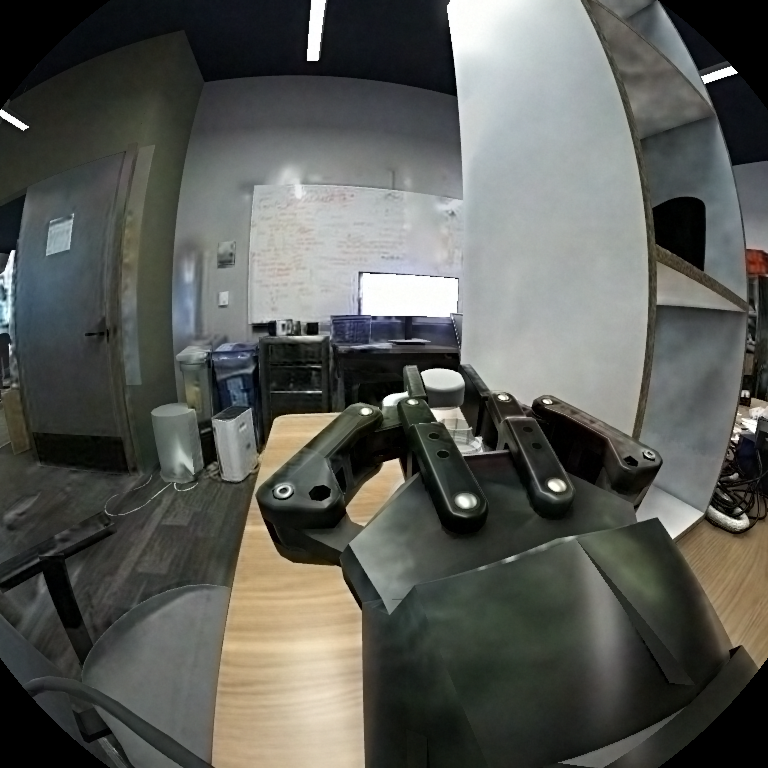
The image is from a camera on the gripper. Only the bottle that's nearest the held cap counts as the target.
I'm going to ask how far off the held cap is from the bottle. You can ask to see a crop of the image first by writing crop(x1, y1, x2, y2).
crop(370, 350, 510, 490)
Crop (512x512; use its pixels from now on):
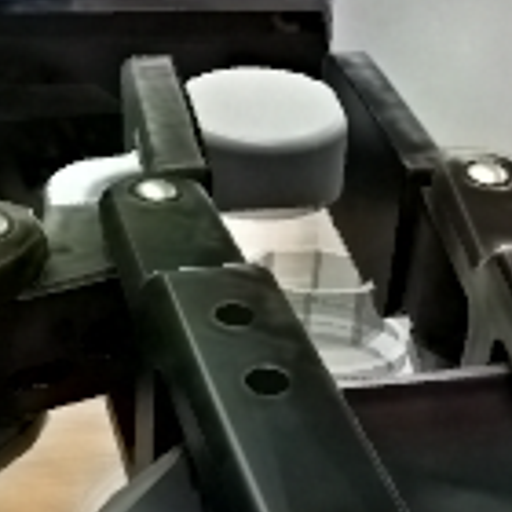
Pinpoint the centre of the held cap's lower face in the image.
(255, 174)
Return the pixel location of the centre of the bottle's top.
(313, 269)
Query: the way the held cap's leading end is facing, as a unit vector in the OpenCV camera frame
[0.03, 0.89, 0.45]
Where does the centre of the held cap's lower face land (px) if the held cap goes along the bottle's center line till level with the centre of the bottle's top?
(251, 234)
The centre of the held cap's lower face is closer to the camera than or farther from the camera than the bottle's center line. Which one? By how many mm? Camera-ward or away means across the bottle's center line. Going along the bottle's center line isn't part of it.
farther, 14 mm
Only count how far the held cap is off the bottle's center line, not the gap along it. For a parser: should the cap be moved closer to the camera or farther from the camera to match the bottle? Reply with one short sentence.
It should be moved closer to the camera.
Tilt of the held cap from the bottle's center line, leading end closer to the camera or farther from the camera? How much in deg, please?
farther, 15°
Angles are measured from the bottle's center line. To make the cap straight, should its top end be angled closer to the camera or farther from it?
It should be angled farther from the camera.
